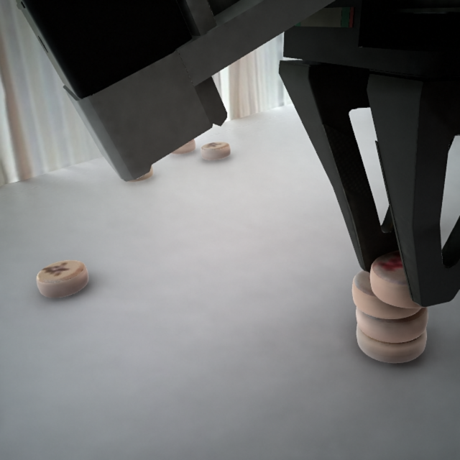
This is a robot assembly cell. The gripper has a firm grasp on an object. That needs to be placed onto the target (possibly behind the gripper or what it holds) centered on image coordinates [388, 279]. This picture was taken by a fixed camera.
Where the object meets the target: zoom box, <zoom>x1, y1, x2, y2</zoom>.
<zoom>260, 210, 460, 410</zoom>
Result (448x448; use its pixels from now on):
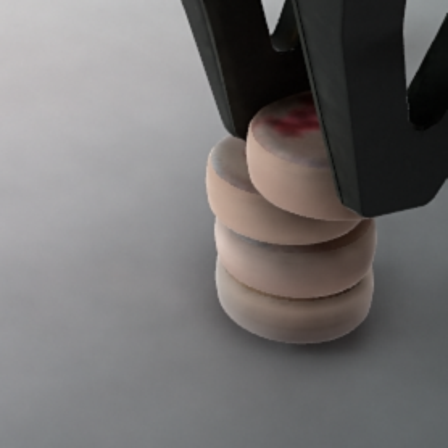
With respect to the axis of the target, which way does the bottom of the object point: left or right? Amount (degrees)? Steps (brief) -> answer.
Bottom at (334, 179)
10 mm back along its center line: (335, 124)
If it were straight, that would be at (336, 123)
The difference has a component of 1.2 px left
At about 6.84 px/mm, that's 1.2 / 6.84 = 0.2 mm
Its back end leans asin(0.2 / 10) = 1° that way, so its bottom points right
Final answer: right, 1°
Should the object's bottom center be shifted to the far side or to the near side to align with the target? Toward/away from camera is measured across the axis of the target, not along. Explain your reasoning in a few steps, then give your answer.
Bottom at (334, 179), target at (286, 155)
Gap along the axis ≈ 2.6 mm
Pushed straight on, it lands at (334, 193)
Its miss has a component of 35.5 px to the near side
Scale that way ≈ 3.17 px/mm
Offset = 35.5 / 3.17 = 11.2 mm
Final answer: far side
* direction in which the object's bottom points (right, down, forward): [0.13, 0.90, 0.41]
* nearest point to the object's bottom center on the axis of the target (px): (286, 142)
